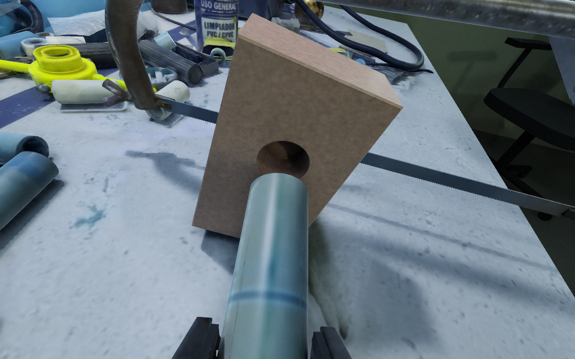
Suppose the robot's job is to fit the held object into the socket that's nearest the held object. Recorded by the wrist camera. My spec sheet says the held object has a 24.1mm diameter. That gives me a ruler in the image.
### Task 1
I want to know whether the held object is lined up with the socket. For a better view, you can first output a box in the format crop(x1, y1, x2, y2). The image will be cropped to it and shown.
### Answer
crop(130, 59, 430, 359)
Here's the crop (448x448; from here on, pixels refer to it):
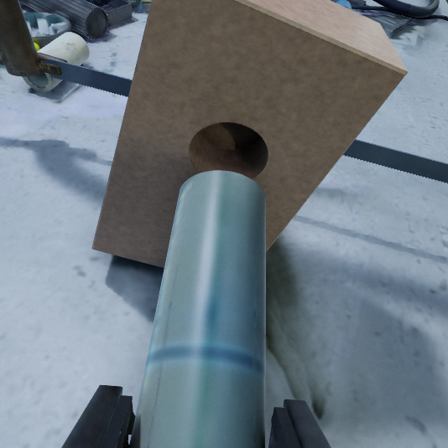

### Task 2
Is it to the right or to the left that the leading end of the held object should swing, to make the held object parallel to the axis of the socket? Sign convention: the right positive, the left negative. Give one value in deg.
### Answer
0

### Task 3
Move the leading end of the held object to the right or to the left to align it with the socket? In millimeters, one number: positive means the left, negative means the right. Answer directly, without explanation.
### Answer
-0.5

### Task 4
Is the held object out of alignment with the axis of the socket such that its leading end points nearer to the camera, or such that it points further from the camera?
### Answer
nearer

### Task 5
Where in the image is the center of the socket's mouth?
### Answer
[228, 155]

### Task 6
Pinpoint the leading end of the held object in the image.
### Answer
[222, 198]

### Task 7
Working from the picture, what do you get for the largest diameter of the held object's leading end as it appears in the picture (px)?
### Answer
87

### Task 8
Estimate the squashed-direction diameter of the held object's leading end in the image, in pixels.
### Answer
54

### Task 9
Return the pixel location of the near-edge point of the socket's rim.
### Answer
[231, 122]

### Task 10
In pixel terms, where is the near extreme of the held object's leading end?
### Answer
[225, 169]

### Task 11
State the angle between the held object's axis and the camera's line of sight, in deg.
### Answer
51

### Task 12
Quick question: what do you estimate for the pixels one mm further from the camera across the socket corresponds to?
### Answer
2.4

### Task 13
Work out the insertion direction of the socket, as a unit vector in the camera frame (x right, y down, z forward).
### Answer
[0.05, -0.68, 0.73]

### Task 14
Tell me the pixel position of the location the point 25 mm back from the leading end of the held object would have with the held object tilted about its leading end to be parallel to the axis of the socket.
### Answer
[214, 275]

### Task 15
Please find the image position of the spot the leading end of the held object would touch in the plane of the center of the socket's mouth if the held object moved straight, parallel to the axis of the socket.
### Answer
[226, 154]
